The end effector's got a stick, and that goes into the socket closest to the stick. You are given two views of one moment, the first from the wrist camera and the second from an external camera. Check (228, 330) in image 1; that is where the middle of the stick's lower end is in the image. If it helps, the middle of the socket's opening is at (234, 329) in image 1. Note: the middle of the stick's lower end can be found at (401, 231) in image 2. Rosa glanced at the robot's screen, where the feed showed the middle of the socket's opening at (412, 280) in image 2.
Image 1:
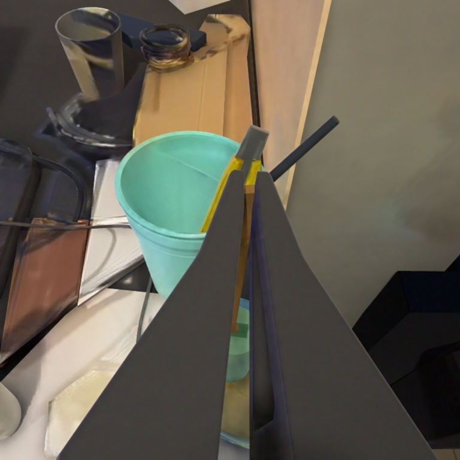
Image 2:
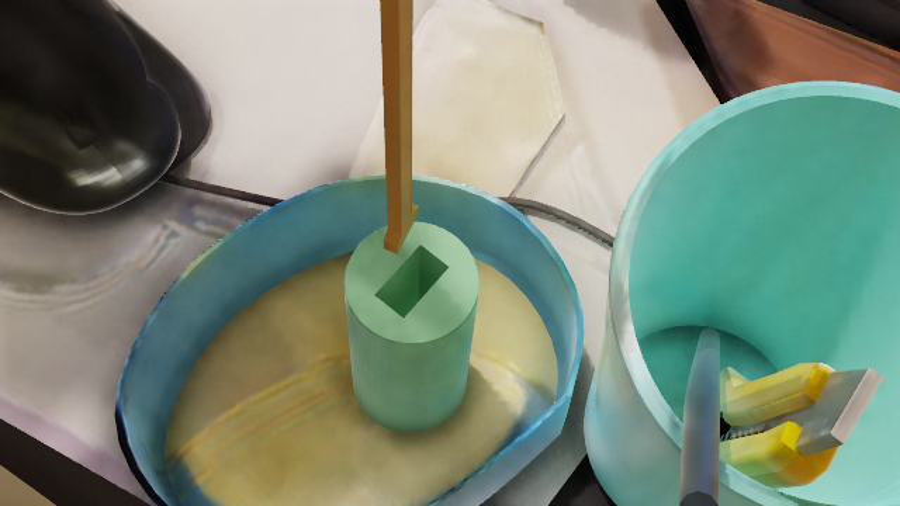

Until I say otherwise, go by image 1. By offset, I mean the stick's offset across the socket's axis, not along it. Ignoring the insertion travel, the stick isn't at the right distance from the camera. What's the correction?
Move it farther from the camera.

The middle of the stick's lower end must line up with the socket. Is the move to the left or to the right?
right

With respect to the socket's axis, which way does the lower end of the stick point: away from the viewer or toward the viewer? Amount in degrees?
1° away

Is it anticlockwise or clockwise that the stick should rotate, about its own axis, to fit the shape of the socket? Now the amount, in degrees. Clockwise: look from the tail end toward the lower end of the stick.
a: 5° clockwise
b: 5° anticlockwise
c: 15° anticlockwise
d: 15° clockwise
d
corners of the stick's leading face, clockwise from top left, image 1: (218, 329), (238, 326), (238, 332), (219, 334)
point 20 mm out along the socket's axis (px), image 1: (236, 315)
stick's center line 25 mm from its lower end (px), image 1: (230, 312)
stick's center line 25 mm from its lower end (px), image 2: (400, 168)
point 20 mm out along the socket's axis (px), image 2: (413, 237)
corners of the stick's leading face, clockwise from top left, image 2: (404, 208), (418, 213), (397, 254), (383, 248)
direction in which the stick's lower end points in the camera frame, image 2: [-0.03, 0.44, 0.90]
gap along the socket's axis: 11 mm
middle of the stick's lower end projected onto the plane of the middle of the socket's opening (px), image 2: (400, 256)
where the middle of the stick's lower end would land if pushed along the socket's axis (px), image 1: (227, 338)
